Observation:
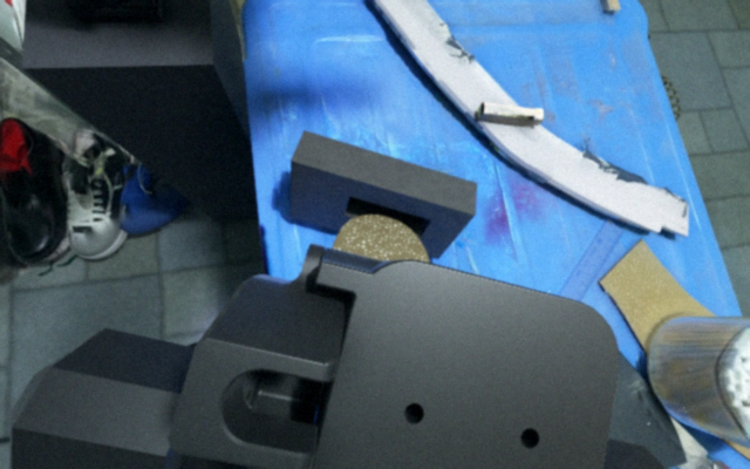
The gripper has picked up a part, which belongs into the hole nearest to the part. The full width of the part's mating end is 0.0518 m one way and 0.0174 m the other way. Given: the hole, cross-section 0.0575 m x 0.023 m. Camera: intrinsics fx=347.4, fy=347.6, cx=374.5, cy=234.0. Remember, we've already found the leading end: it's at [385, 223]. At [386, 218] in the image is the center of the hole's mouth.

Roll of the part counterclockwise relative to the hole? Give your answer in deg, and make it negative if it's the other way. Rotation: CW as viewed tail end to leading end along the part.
+0.1
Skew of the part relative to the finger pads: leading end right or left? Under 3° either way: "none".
none
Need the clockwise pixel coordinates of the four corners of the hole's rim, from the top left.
[348, 196], [431, 220], [420, 237], [343, 215]
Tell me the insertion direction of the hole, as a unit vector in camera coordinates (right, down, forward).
[0.18, -0.82, 0.54]
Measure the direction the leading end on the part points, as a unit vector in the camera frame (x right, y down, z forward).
[0.17, -0.78, 0.60]
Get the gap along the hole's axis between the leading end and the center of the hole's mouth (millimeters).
3.9 mm
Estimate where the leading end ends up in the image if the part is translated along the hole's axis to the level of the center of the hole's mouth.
[385, 219]
